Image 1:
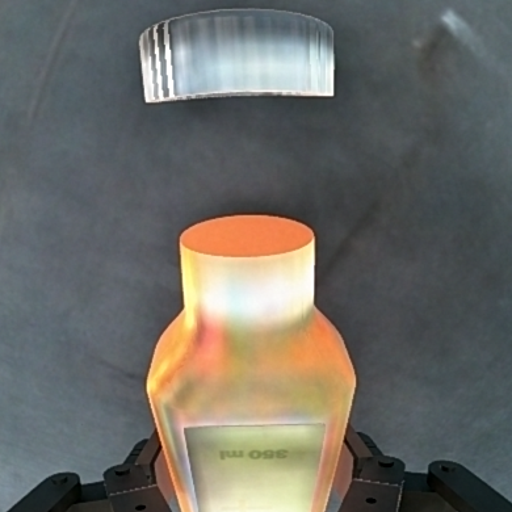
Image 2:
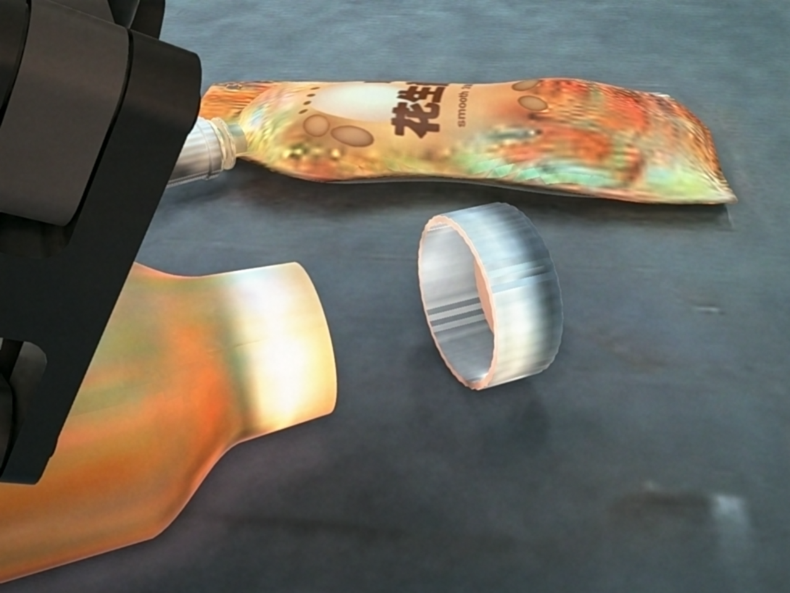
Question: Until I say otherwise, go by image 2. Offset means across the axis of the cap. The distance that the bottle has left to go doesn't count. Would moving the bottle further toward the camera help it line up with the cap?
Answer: No

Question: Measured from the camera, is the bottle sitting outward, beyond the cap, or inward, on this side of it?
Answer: Inward
